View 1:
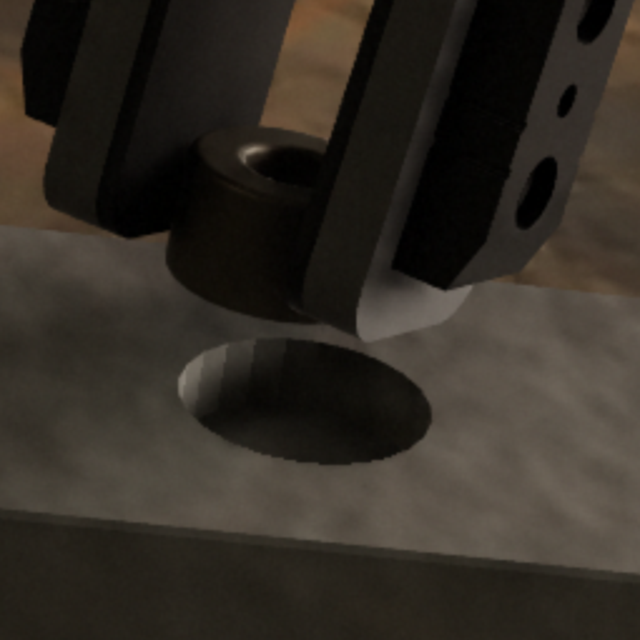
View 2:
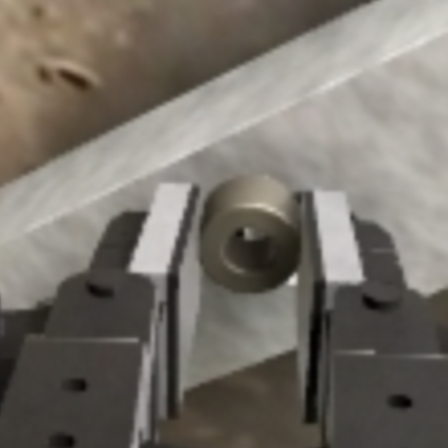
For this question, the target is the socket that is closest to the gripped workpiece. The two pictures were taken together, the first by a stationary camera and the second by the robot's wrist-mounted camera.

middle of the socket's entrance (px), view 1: (305, 399)
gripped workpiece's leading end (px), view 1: (265, 282)
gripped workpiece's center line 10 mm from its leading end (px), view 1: (291, 172)
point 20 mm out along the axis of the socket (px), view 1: (342, 182)
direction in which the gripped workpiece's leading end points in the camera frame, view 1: [-0.27, 0.91, 0.32]
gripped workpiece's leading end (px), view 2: (251, 217)
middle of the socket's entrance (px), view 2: (303, 240)
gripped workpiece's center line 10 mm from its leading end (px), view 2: (249, 249)
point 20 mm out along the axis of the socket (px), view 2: (302, 316)
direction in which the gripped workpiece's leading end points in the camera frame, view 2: [0.00, -0.41, 0.91]
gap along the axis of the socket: 4.4 mm
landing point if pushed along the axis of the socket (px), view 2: (252, 202)
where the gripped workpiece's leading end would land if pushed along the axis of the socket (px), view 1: (257, 329)

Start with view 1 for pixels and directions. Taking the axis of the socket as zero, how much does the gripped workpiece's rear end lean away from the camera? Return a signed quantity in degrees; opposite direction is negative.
5

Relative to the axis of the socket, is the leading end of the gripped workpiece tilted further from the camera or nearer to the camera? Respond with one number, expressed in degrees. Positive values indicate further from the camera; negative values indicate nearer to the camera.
-5

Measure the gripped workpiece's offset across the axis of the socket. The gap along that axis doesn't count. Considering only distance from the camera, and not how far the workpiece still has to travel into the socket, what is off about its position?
It is too far from the camera

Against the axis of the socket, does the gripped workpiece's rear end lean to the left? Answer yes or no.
no

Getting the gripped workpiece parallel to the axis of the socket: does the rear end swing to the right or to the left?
left

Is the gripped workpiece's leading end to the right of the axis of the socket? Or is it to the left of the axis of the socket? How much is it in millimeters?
left, 4.8 mm

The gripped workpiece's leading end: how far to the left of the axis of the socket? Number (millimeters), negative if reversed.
4.8

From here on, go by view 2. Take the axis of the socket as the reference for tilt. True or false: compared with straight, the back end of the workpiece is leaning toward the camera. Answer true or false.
true

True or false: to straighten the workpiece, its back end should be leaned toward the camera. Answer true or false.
false
